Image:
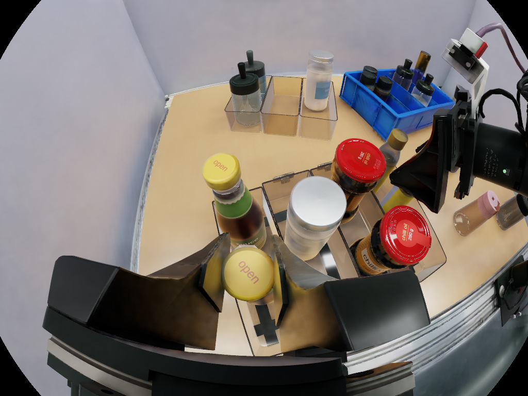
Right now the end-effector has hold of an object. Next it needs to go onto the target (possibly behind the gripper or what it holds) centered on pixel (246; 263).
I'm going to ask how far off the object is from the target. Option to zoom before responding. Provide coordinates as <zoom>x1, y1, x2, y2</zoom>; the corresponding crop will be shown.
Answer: <zoom>150, 200, 280, 330</zoom>
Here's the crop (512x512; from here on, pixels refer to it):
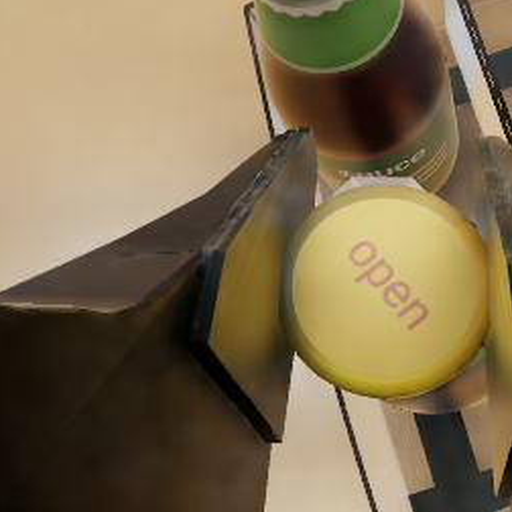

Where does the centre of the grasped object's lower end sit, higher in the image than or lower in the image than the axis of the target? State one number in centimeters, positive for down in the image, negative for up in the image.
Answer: 0.87

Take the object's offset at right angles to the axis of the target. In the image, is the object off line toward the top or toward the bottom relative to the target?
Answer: Toward the bottom
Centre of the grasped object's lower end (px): (387, 298)
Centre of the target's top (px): (379, 248)

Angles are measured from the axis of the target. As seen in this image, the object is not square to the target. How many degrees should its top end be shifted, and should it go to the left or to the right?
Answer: 5 degrees, to the left
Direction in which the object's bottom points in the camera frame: [-0.03, 0.49, 0.87]

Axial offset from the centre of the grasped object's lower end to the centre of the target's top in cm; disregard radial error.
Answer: Can't tell exactly when looking along the axis: probably 0.00 to 0.70 cm. A look from the side would settle it.

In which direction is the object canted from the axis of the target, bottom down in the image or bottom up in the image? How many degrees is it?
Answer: Down, 1°

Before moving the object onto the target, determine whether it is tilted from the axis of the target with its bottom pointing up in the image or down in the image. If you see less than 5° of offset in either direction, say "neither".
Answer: neither
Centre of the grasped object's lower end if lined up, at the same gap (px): (377, 246)
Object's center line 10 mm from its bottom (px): (384, 289)

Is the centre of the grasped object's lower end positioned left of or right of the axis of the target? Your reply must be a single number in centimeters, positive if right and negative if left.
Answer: 0.19
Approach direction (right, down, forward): [0.06, 0.48, 0.87]
